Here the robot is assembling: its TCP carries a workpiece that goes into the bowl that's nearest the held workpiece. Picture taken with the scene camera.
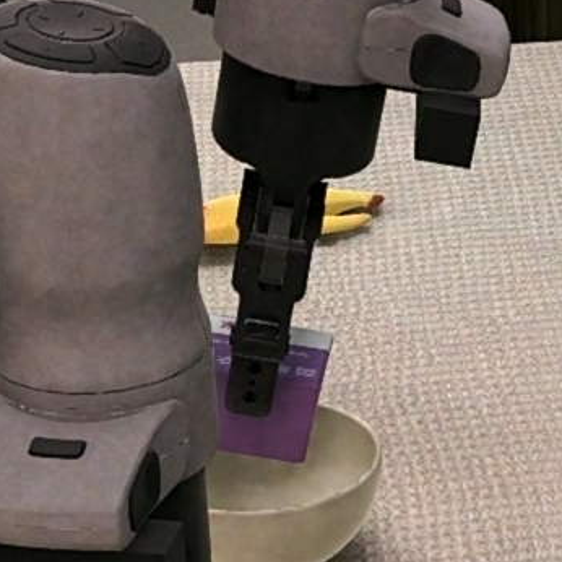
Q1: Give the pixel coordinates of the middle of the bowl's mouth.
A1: [256, 452]
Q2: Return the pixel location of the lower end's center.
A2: [237, 427]
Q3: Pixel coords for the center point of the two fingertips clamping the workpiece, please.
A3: [251, 379]
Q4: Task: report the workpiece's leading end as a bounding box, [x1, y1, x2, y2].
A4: [158, 388, 313, 467]
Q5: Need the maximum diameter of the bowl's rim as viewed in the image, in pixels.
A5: 240 px
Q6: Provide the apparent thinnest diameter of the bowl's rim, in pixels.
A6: 110 px
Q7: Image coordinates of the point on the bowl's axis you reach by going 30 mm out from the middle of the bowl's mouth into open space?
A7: [252, 397]
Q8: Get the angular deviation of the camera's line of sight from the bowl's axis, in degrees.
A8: 63°
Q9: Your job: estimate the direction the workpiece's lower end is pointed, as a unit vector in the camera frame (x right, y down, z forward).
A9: [-0.16, 0.87, 0.46]
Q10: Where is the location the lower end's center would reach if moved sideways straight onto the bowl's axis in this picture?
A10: [254, 425]
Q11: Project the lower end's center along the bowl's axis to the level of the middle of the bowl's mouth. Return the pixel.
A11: [239, 454]
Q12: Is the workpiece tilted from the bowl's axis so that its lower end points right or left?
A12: Left
